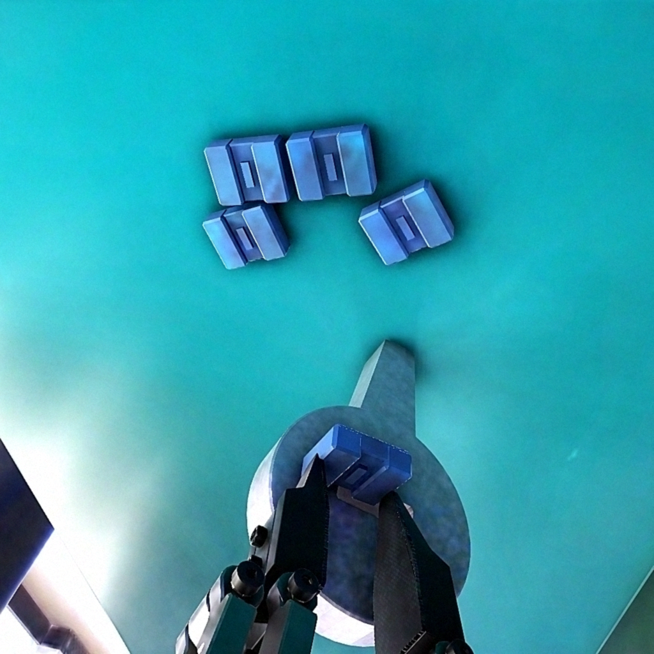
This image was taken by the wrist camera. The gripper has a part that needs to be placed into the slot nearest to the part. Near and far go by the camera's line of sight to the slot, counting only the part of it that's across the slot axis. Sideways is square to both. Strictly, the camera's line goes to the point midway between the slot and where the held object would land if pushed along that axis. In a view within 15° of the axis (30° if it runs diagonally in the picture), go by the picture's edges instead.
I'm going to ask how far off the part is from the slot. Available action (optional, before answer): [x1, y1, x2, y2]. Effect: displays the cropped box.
[220, 340, 490, 610]
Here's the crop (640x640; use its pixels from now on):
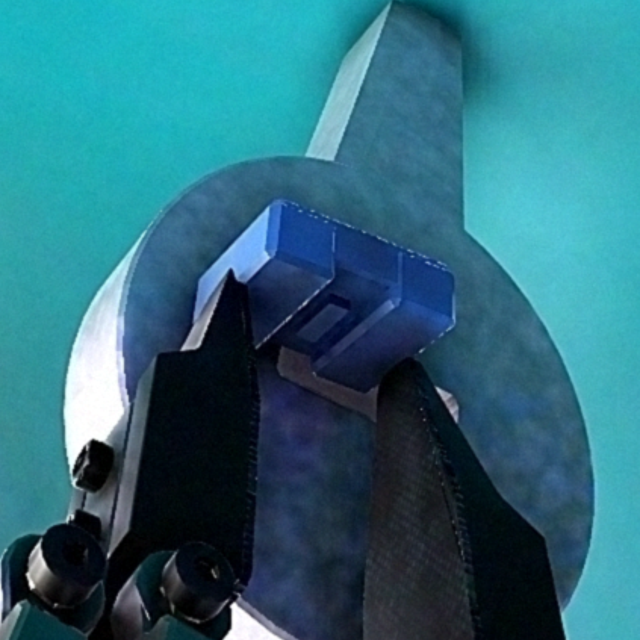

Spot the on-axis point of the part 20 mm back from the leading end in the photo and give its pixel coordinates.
(352, 272)

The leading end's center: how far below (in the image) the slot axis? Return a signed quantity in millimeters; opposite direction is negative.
-13.8

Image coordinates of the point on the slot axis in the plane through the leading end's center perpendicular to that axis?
(373, 383)

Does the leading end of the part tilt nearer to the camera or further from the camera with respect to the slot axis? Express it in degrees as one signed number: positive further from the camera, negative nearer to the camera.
0

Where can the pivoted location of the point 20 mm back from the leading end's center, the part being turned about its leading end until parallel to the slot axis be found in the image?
(350, 269)

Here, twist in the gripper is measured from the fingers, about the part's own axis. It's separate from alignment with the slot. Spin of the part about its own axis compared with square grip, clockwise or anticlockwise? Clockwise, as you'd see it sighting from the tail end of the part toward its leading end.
Anticlockwise

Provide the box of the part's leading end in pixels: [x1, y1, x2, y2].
[188, 273, 370, 398]

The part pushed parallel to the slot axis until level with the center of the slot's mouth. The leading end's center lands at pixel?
(279, 339)

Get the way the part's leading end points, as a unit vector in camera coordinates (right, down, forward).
[-0.47, 0.61, 0.64]

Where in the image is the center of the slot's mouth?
(370, 386)

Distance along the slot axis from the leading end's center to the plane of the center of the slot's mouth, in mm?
1.0 mm

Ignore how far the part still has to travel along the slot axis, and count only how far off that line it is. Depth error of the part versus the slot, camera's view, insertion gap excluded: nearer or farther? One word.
nearer

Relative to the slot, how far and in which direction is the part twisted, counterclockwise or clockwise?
It's twisted 7° counterclockwise.

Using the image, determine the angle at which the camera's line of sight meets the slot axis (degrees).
41°

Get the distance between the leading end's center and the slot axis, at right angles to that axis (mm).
15.7 mm
